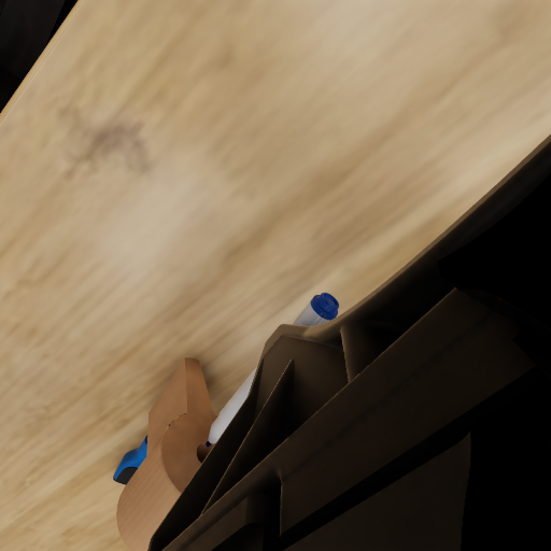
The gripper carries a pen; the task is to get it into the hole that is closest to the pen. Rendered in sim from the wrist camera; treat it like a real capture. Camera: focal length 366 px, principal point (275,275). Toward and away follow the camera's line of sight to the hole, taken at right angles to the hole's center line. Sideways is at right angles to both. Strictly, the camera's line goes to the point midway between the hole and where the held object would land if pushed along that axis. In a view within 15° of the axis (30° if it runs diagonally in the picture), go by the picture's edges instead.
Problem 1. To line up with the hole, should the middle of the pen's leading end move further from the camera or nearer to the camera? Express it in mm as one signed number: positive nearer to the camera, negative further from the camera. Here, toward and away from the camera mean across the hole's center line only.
3

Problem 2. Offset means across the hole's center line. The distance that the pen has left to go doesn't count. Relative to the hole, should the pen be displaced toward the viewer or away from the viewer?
Toward the viewer

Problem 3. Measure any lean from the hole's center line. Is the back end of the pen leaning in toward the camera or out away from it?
toward

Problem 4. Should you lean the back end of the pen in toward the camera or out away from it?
away

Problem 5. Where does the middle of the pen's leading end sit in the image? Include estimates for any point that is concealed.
(207,445)

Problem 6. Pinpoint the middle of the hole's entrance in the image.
(208,454)

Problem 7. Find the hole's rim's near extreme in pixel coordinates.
(201,463)

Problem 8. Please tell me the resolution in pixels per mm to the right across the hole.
2.3

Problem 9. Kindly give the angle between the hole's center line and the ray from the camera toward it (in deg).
39.6°

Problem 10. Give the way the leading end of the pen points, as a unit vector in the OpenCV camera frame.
[-0.51, 0.72, 0.47]

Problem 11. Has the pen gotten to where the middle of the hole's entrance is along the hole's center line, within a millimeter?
Yes

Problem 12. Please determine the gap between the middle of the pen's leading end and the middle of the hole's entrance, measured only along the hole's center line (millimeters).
1 mm

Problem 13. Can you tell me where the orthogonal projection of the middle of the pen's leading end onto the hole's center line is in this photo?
(208,453)

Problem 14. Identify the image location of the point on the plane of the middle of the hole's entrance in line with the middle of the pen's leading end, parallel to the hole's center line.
(206,446)
